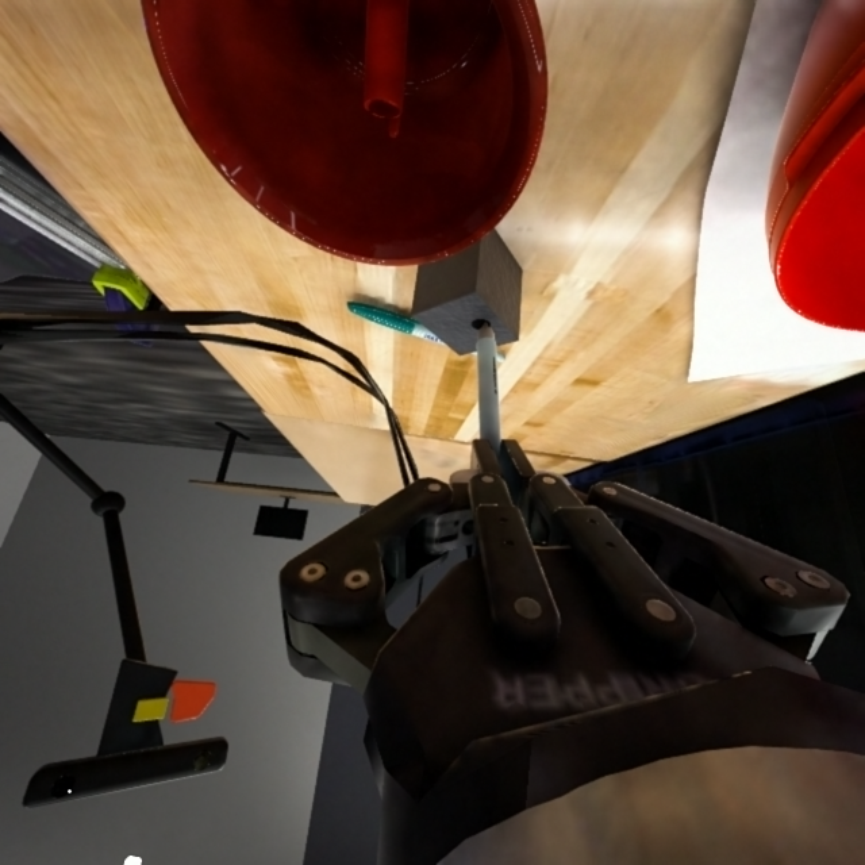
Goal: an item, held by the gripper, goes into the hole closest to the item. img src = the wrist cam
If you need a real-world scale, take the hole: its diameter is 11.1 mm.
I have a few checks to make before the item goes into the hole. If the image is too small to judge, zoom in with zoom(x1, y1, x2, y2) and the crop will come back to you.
zoom(410, 280, 550, 420)
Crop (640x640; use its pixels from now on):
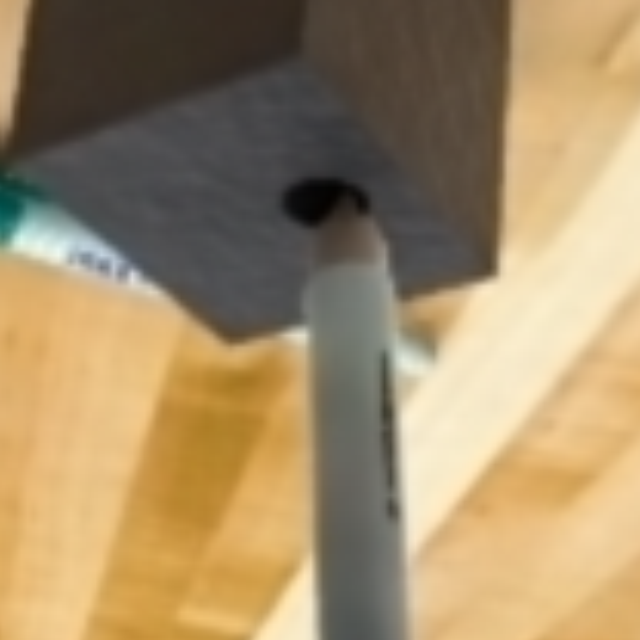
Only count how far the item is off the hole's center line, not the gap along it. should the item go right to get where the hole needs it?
no
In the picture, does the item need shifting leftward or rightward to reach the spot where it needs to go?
It needs shifting leftward.
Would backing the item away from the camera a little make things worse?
No
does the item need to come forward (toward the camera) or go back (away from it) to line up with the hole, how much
back, 4.5 mm
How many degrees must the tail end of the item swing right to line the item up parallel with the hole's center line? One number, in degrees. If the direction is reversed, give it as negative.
-5.4
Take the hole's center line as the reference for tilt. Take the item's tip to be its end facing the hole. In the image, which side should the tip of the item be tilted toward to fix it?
Right
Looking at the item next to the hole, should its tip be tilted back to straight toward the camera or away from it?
Its tip should be tilted back toward the camera.
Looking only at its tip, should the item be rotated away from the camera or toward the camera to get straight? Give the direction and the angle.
Toward the camera, 7.6°
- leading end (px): [345, 193]
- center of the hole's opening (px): [324, 203]
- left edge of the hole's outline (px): [280, 201]
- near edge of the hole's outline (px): [326, 177]
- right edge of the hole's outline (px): [369, 206]
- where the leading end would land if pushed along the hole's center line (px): [346, 183]
